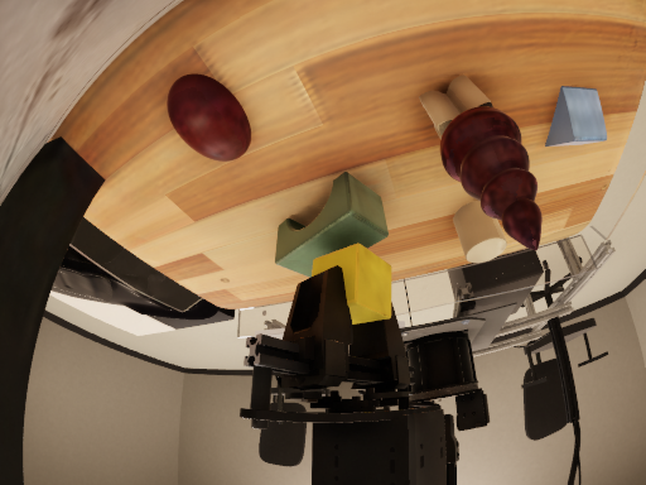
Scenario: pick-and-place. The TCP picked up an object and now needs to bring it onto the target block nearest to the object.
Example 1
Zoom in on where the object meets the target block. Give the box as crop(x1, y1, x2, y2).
crop(220, 100, 520, 400)
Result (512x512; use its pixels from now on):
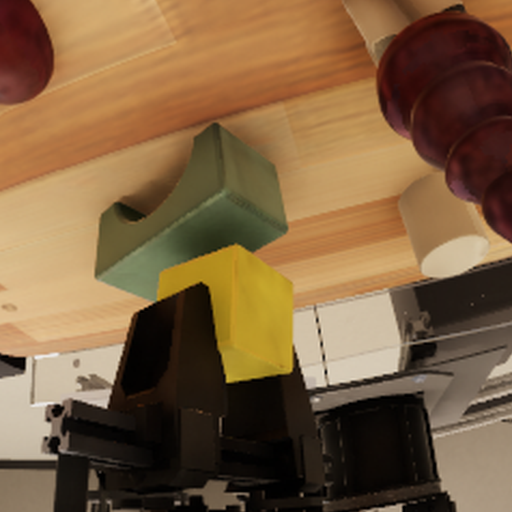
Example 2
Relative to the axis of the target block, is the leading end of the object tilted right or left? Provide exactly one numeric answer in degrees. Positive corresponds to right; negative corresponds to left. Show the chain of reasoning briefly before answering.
Leading end at (227, 275)
20 mm back along its center line: (224, 339)
If it were straight, that would be at (232, 337)
The difference has a component of 8.2 px left
At about 3.56 px/mm, that's 8.2 / 3.56 = 2.3 mm
Its tail end leans asin(2.3 / 20) = 7° that way, so its leading end points right
Answer: 7
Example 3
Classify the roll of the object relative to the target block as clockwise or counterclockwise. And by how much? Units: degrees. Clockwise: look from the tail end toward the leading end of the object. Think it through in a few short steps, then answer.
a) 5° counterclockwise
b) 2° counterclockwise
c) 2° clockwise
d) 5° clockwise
Across its leading end, its midline runs from (191, 287) to (268, 262)
Matched to the target block, that would run from (194, 288) to (265, 261)
So it's rolled about 5° clockwise
Answer: d
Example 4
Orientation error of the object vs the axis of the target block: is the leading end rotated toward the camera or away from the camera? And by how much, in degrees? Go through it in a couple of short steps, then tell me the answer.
If it were straight, the object would be seen about 60° from end-on
It's seen about 63° from end-on
Its tail end leans 63 - 60 = 3° away from the camera, so its leading end points toward the camera
Answer: Toward, 3°
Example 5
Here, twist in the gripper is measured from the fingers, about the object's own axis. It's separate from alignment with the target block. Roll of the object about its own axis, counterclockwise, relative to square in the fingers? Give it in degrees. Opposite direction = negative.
-2
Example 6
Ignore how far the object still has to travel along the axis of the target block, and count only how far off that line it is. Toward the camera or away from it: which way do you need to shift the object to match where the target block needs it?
Away
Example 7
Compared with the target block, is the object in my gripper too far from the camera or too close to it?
It's too close to the camera.
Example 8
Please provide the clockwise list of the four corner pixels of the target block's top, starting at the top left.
(92, 280), (223, 190), (291, 233), (159, 306)
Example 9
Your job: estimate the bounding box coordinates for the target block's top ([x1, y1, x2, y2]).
[92, 190, 291, 306]
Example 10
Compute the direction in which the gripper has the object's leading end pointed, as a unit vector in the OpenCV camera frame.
[0.09, -0.86, 0.50]
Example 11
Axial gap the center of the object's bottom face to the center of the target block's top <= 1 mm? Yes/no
No
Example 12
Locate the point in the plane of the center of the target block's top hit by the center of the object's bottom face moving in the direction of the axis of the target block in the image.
(225, 251)
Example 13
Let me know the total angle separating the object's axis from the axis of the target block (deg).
8°
